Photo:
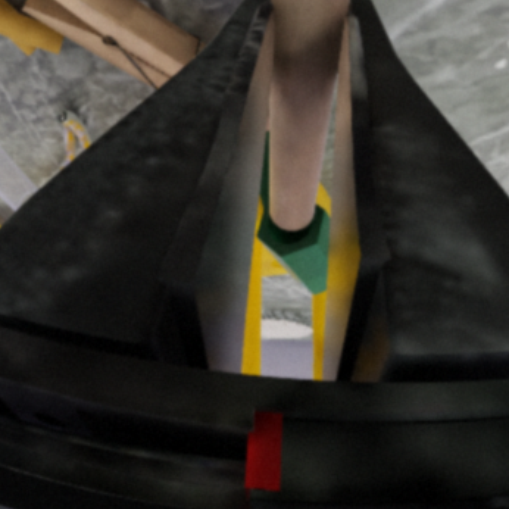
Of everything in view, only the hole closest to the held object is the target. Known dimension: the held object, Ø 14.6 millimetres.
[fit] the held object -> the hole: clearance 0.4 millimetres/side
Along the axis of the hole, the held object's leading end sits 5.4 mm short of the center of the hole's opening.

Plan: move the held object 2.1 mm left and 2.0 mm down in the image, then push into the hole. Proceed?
Not yet. Tilt the held object's back end 18° left, pivoting on its leading end. Then make that move, and push it straight in.
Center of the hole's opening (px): (290, 223)
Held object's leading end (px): (291, 210)
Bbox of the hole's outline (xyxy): [268, 202, 312, 244]
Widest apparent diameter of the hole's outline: 46 px
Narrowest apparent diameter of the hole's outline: 40 px
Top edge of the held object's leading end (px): (292, 190)
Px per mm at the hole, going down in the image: 2.7
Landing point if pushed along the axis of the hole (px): (296, 217)
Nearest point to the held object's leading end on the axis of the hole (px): (285, 216)
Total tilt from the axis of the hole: 18°
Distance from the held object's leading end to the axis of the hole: 2.9 mm
